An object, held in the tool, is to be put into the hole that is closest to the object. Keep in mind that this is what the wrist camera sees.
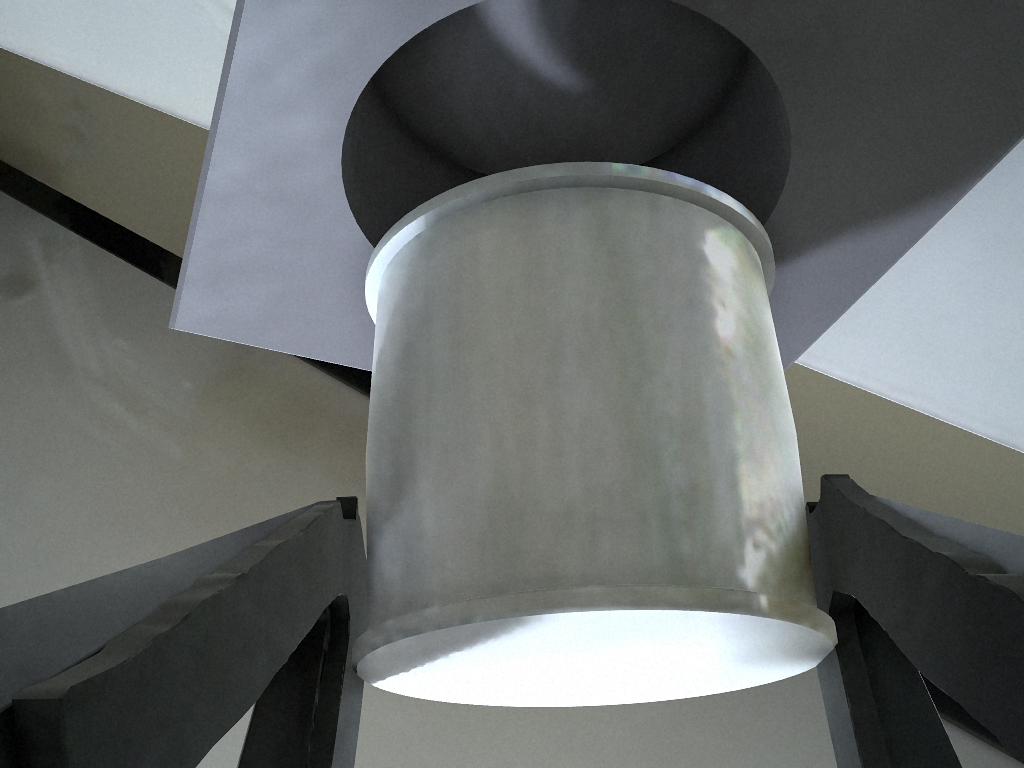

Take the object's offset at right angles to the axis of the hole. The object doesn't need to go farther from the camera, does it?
No, it doesn't.
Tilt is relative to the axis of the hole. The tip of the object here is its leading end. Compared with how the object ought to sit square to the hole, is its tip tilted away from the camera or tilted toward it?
Toward it
